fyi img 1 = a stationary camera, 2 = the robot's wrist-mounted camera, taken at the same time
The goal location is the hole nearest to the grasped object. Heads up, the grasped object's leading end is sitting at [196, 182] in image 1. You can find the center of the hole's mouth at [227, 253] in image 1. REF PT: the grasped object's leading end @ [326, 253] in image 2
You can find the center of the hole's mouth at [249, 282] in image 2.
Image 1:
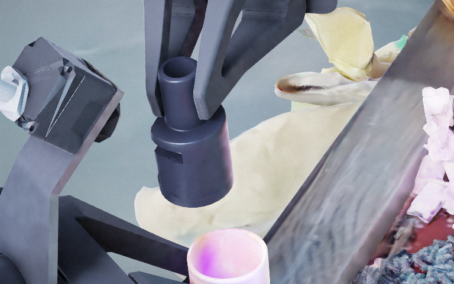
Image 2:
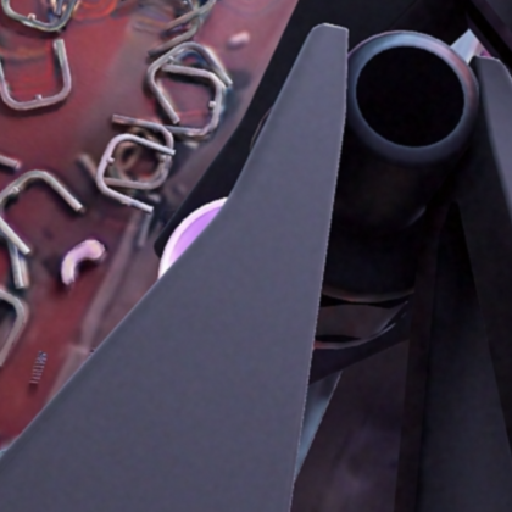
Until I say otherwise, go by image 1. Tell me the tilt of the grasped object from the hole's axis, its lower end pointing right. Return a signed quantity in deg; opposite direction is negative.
2
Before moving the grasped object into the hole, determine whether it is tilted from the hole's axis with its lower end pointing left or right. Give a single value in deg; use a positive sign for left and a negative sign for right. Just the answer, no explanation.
-2
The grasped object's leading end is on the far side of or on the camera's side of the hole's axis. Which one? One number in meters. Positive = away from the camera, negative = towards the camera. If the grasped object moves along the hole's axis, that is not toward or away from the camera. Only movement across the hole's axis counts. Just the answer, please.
0.0019
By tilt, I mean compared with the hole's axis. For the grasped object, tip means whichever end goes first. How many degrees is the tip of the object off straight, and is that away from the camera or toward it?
6°, away from the camera
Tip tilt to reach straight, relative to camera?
6° toward the camera.
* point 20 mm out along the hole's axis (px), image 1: [222, 212]
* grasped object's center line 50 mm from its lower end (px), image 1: [179, 74]
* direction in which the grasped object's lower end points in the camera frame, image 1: [0.10, 0.75, 0.66]
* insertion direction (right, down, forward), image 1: [0.08, 0.82, 0.57]
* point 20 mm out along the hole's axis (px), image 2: [258, 263]
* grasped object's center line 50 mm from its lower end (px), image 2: [404, 107]
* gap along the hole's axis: 0.0335 m
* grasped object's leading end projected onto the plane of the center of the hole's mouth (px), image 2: [298, 288]
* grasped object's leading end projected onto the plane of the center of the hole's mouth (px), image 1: [205, 252]
